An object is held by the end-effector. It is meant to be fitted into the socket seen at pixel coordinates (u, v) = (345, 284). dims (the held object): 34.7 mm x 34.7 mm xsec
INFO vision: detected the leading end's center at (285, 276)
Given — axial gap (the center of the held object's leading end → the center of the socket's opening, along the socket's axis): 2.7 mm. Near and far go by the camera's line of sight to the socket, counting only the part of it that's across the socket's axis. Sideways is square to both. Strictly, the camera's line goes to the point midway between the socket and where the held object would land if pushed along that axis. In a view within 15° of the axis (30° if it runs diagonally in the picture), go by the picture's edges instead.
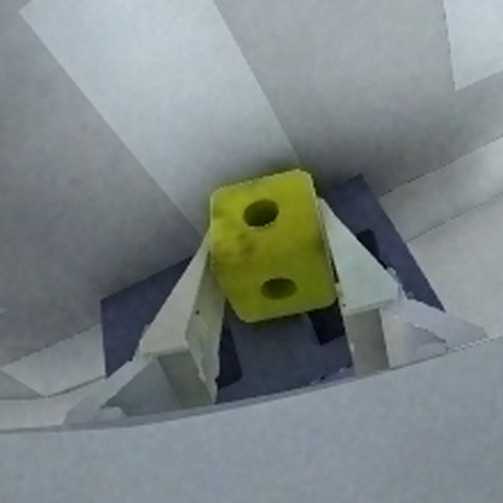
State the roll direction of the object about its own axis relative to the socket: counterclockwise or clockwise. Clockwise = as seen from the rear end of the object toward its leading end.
Clockwise

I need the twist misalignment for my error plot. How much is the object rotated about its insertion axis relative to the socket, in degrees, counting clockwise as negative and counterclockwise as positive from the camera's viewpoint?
-11.2°

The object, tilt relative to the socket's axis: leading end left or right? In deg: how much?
Left, 7.0 degrees

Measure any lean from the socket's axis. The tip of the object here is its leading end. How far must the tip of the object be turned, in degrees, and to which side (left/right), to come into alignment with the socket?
7.0 degrees, right
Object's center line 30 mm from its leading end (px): (264, 222)
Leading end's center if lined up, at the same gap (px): (343, 280)
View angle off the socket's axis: 33.3 degrees
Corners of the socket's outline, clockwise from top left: (283, 268), (370, 226), (413, 301), (314, 348)
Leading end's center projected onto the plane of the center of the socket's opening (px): (287, 280)

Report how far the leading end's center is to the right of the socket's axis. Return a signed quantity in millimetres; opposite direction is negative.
-17.2

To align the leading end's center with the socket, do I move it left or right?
Right
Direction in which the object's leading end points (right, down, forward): [0.26, 0.66, 0.70]

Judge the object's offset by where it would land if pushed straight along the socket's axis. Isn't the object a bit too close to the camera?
No

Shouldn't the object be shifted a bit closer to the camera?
Yes

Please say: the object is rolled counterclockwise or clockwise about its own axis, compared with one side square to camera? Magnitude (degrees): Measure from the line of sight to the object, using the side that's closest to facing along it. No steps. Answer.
Clockwise, 11.0 degrees
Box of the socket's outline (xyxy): [283, 226, 413, 348]
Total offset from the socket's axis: 21.9 mm
